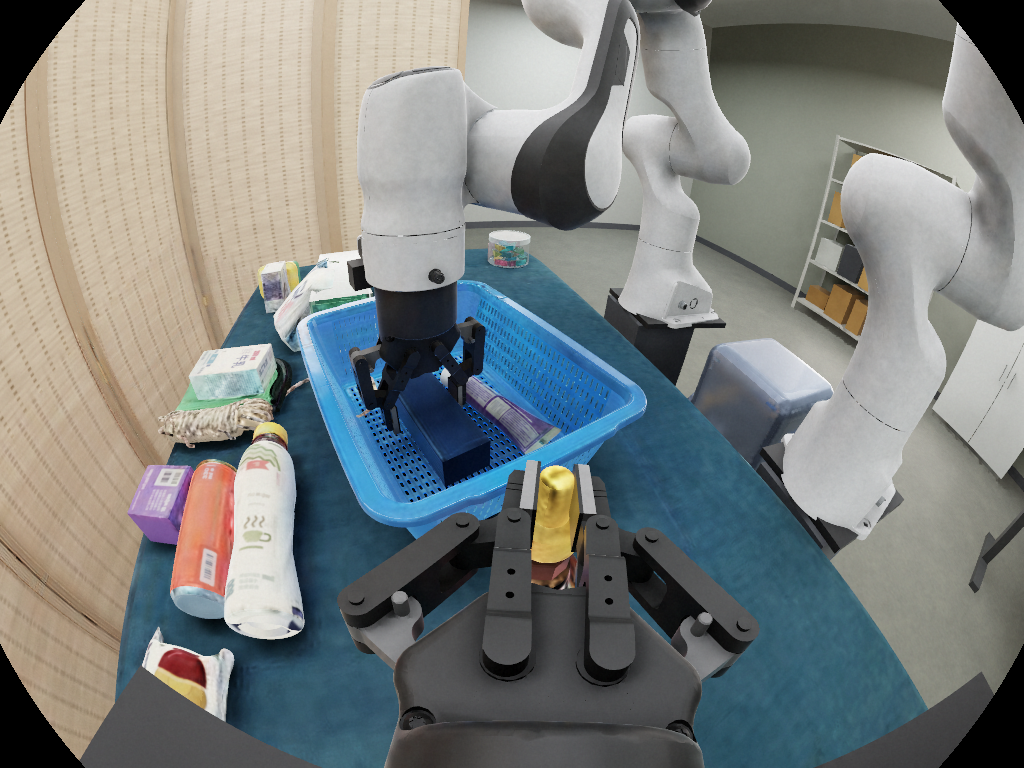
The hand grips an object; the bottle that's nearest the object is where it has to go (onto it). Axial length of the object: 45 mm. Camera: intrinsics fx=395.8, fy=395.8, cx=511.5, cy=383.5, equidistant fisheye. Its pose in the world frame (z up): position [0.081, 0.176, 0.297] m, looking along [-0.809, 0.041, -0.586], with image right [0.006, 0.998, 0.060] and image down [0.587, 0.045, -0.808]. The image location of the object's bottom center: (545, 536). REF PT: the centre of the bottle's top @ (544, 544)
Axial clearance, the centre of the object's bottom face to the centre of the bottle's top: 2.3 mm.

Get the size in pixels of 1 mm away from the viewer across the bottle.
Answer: 1.6
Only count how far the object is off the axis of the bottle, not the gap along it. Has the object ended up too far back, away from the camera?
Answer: Yes
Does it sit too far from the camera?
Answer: Yes.
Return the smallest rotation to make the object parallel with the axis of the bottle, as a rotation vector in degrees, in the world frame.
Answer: [0, 3, 0]
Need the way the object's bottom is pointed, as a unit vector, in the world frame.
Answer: [0.06, 0.00, -1.00]
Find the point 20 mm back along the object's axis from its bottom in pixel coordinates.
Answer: (550, 512)
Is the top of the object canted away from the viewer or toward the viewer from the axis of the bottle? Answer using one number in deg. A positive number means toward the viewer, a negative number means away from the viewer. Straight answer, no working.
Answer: -3
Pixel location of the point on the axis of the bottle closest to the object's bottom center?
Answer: (544, 542)
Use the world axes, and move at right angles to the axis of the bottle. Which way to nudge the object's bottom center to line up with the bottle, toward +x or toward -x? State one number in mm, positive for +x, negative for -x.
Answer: +4
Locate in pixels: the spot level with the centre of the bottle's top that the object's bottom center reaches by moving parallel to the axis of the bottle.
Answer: (545, 538)
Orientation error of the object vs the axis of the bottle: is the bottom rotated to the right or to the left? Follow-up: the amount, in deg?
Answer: 1° right
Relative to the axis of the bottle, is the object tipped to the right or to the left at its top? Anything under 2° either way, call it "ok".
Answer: ok
